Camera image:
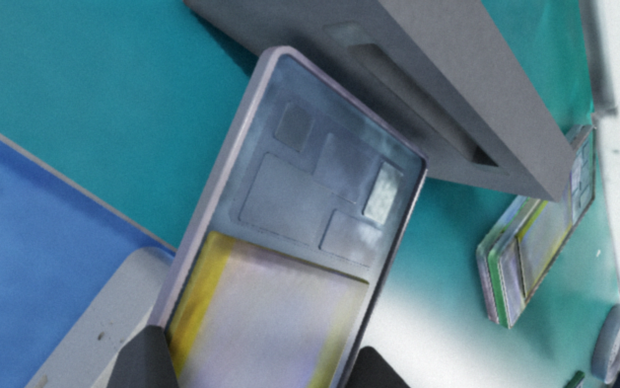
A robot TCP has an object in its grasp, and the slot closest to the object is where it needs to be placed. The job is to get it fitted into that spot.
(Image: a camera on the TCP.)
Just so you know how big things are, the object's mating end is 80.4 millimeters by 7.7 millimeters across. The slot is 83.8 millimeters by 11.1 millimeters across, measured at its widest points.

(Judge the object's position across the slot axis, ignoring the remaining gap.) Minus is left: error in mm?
-22 mm
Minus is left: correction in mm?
22 mm
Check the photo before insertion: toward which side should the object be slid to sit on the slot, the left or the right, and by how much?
The right, 22 mm
